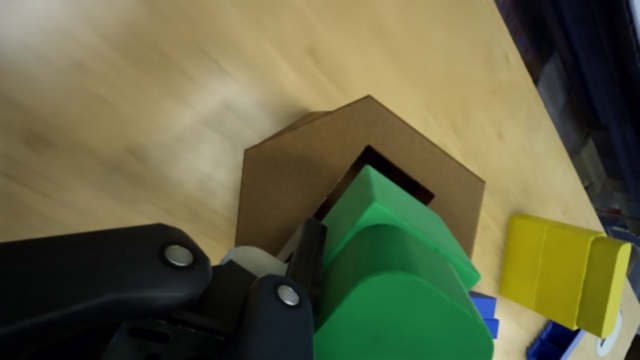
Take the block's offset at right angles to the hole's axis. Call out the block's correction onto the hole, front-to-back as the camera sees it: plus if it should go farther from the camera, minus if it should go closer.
-6 mm
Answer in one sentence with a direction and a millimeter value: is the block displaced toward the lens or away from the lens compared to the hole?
It is displaced 6 mm away from the lens.
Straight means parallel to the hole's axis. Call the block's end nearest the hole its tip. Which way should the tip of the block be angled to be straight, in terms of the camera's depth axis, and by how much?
Away from the camera, 9°
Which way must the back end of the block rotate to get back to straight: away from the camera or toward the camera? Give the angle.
Toward the camera, 9°
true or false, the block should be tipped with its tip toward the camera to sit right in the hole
false
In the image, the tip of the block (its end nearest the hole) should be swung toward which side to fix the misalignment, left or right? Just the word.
right
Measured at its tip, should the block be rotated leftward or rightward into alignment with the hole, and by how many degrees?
Rightward, 4°
